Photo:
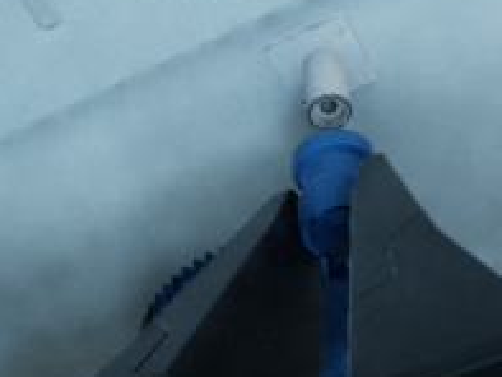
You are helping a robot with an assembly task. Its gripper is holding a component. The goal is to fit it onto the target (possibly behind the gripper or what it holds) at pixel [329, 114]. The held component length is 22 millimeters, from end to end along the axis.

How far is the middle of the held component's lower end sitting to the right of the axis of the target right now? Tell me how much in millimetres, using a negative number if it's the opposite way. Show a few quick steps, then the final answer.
Leading end at (332, 156), target at (329, 114)
Gap along the axis ≈ 11.9 mm
Pushed straight on, it lands at (326, 112)
Its miss has a component of 3.4 px left
Scale that way ≈ 5.3 px/mm
Offset = 3.4 / 5.3 = 0.6 mm
Answer: -0.6
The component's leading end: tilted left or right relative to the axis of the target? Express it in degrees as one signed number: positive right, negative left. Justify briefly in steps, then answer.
Leading end at (332, 156)
20 mm back along its center line: (344, 259)
If it were straight, that would be at (345, 247)
The difference has a component of 2.3 px left
At about 6.38 px/mm, that's 2.3 / 6.38 = 0.4 mm
Its tail end leans asin(0.4 / 20) = 1° that way, so its leading end points right
Answer: 1
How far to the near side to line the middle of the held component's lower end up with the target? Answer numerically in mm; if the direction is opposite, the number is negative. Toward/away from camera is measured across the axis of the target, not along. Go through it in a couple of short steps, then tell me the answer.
Leading end at (332, 156), target at (329, 114)
Gap along the axis ≈ 11.9 mm
Pushed straight on, it lands at (326, 112)
Its miss has a component of 2.1 px to the near side
Scale that way ≈ 4.3 px/mm
Offset = 2.1 / 4.3 = 0.5 mm
Answer: -0.5
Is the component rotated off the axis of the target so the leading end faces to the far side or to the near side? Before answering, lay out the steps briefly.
Leading end at (332, 156)
20 mm back along its center line: (344, 259)
If it were straight, that would be at (345, 247)
The difference has a component of 12.9 px to the far side
At about 4.83 px/mm, that's 12.9 / 4.83 = 2.7 mm
Its tail end leans asin(2.7 / 20) = 8° that way, so its leading end points to the near side
Answer: Near side
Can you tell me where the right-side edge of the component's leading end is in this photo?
(373, 150)
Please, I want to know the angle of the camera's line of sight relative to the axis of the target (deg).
39°
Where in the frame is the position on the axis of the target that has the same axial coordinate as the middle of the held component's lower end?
(336, 158)
